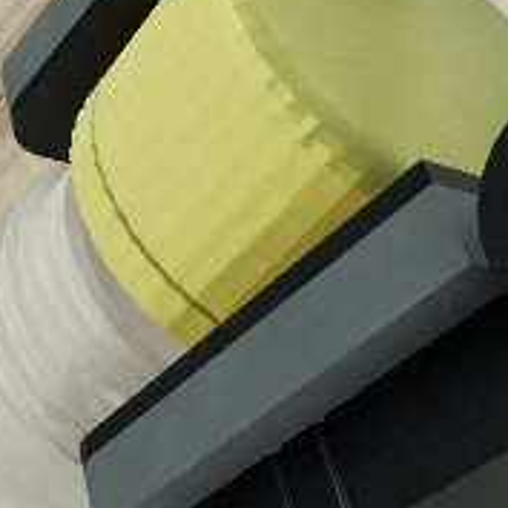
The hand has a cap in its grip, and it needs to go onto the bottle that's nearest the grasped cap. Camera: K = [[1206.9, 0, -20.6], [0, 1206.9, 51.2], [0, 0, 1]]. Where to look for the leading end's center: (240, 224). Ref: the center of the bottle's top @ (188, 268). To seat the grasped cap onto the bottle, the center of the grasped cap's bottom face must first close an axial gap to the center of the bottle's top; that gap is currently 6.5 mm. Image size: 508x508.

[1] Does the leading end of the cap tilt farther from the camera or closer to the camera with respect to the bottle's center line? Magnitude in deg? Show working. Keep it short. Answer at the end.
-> Leading end at (240, 224)
20 mm back along its center line: (401, 55)
If it were straight, that would be at (430, 65)
The difference has a component of 12.2 px closer to the camera
At about 5.25 px/mm, that's 12.2 / 5.25 = 2.3 mm
Its back end leans asin(2.3 / 20) = 7° that way, so its leading end points farther from the camera
Final answer: farther, 7°
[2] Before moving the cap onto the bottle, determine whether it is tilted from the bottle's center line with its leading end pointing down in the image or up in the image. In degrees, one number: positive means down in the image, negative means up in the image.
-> 5
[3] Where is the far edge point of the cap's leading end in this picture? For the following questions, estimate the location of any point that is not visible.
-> (322, 153)
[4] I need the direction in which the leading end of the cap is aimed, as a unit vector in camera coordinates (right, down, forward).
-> [-0.41, 0.66, 0.62]
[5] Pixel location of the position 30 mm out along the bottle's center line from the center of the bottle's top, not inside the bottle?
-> (469, 32)
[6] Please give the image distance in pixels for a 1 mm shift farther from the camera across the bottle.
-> 6.9
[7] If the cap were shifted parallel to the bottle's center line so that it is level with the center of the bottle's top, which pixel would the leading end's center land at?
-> (188, 269)
